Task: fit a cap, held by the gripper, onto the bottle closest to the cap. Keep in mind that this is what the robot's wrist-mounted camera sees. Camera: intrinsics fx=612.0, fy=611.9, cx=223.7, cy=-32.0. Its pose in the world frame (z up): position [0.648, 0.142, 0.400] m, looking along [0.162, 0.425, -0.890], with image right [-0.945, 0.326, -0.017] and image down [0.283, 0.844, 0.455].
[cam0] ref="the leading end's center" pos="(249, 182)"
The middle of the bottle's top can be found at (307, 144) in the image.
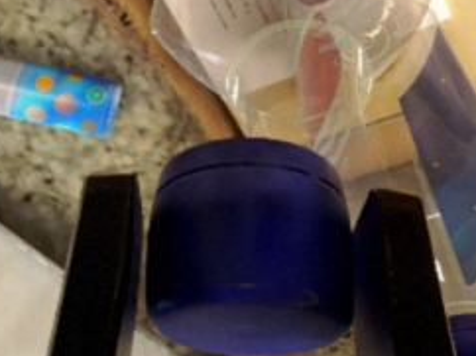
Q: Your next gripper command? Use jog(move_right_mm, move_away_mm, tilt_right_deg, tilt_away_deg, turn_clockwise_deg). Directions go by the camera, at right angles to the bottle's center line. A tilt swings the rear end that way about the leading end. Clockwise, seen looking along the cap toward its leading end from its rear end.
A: jog(10.7, 7.6, 3, -17, 0)

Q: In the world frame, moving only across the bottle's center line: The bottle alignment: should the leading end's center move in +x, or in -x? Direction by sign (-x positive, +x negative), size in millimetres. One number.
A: 8.8

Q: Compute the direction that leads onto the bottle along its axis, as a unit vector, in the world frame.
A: [0.00, 0.00, -1.00]

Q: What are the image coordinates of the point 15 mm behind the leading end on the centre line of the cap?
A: (249, 279)

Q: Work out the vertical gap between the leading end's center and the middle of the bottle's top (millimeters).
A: 15.7 mm
